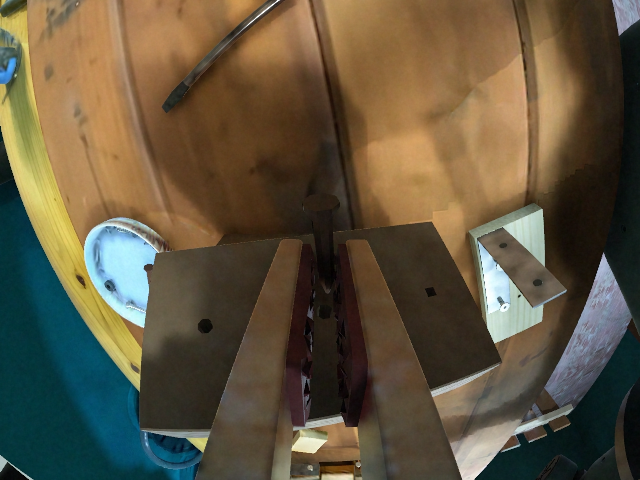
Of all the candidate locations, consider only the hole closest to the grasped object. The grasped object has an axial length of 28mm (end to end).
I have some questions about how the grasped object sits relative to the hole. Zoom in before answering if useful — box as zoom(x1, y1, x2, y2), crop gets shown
zoom(280, 220, 420, 360)
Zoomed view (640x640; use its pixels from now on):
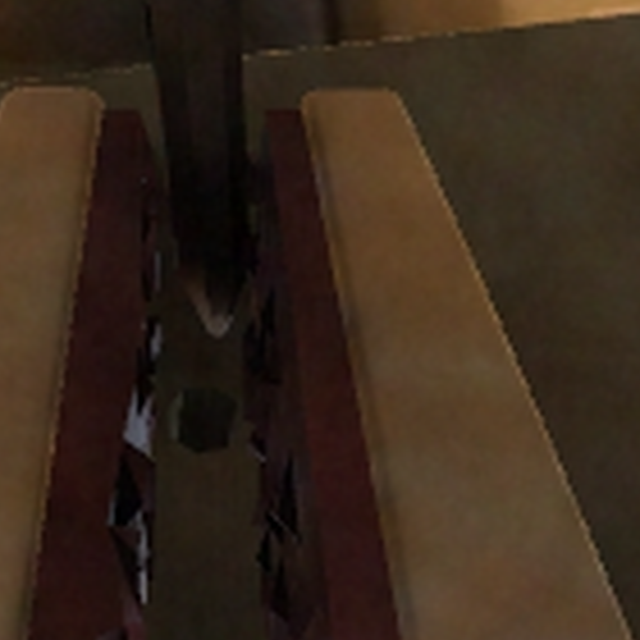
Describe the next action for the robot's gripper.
Swing the grasped object's back end 9° right and 13° closer to the camera, pivoting on its leading end. Then slide it straight in.
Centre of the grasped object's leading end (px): (217, 330)
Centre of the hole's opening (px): (204, 419)
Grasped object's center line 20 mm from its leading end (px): (195, 51)
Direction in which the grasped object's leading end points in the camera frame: [0.07, 0.81, 0.58]
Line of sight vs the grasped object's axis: 44°
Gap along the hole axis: 1.2 cm
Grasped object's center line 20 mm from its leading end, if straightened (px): (247, 116)
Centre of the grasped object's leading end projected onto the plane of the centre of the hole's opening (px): (204, 419)
